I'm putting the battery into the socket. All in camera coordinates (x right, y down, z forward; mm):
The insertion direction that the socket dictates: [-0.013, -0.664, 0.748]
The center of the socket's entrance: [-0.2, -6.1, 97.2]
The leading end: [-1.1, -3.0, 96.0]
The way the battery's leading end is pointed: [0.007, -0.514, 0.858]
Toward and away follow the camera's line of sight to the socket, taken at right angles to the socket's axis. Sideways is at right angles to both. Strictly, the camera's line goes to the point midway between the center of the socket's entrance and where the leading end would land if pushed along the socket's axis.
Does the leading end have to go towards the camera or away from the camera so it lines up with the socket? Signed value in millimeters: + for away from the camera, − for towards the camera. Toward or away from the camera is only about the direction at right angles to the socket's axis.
-1.6
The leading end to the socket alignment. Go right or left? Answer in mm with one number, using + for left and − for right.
-1.0
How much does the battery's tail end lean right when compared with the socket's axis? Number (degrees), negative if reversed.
-1
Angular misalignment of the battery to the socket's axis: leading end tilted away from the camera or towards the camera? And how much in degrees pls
away, 11°
